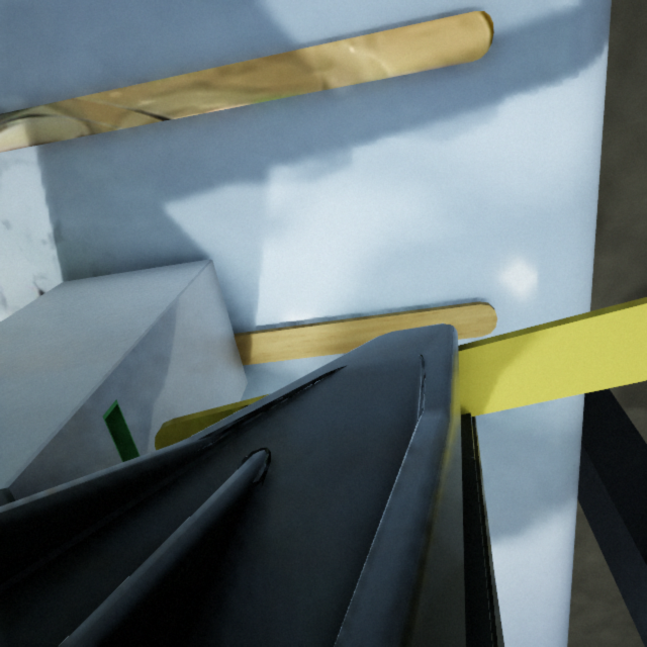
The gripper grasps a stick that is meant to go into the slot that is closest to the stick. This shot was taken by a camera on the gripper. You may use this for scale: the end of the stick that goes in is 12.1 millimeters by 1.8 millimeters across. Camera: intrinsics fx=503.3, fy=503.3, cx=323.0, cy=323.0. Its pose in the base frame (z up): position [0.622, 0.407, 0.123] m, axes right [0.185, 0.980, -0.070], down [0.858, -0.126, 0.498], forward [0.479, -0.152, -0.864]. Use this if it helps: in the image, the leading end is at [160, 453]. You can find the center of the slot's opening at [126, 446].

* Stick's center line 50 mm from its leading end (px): [428, 390]
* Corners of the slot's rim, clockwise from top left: [117, 403], [145, 470], [134, 487], [104, 419]
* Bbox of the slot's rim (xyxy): [104, 403, 145, 487]
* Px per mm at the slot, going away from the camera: 3.2
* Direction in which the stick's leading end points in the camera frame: [-0.95, 0.26, 0.20]
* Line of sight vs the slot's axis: 59 degrees
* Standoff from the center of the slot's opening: 3.7 mm
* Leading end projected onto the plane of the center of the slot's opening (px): [141, 455]
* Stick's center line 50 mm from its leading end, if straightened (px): [435, 427]
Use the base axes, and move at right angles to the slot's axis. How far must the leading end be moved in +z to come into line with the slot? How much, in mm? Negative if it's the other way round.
2.7
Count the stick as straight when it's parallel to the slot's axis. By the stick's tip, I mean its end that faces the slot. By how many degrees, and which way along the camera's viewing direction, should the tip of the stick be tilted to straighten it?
4° toward the camera
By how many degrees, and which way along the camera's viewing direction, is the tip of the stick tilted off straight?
4° away from the camera
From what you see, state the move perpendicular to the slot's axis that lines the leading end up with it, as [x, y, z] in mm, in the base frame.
[-4.7, 0.0, 2.7]
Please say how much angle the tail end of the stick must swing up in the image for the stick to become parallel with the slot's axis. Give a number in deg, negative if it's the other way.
-7
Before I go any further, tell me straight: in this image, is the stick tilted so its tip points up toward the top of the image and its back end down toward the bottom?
No
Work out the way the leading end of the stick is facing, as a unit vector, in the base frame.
[0.14, -0.99, 0.02]
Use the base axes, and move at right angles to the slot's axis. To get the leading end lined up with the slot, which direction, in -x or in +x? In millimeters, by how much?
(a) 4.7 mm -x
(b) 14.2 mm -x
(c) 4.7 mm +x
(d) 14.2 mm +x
a
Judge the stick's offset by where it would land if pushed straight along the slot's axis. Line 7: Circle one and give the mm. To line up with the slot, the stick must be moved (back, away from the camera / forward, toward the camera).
Forward, toward the camera, 5.1 mm
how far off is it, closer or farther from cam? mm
farther, 5.1 mm
